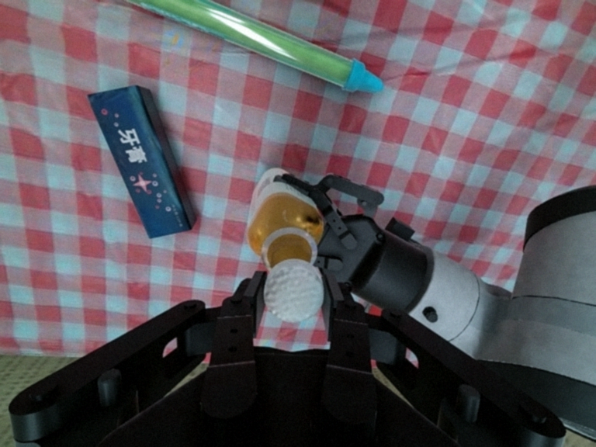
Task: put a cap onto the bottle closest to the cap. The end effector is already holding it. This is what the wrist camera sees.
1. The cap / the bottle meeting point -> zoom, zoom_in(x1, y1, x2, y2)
zoom_in(250, 230, 360, 340)
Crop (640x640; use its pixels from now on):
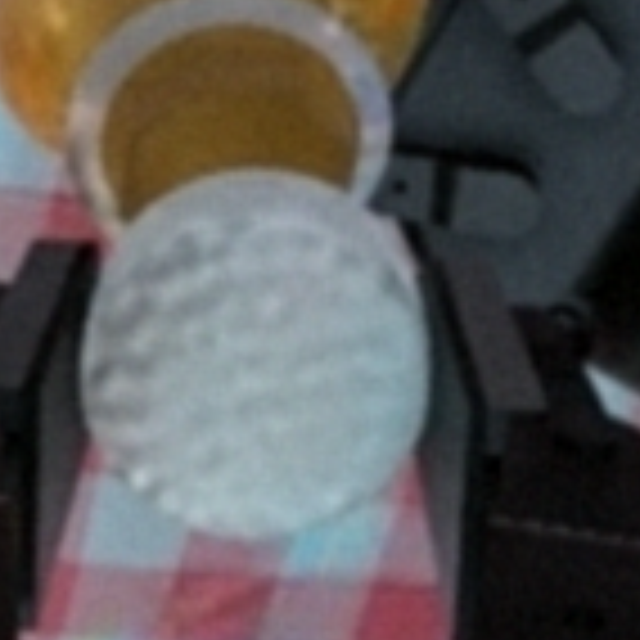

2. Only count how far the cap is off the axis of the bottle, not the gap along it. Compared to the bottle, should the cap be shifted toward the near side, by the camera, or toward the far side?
Toward the near side, 3.4 mm.

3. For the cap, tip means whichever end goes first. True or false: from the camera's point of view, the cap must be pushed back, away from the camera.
False

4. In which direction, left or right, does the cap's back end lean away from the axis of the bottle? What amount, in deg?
5° left

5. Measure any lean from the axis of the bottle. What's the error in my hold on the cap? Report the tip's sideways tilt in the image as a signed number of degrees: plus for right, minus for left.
5°

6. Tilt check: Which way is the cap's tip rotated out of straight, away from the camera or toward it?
The tip is rotated 14° away from the camera.

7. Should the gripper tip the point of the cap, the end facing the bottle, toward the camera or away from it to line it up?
Toward the camera
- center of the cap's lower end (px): (257,326)
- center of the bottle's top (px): (238,185)
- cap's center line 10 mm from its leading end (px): (255,367)
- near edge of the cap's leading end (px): (233,169)
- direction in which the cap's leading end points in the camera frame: [0.00, -0.17, 0.99]
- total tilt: 15°
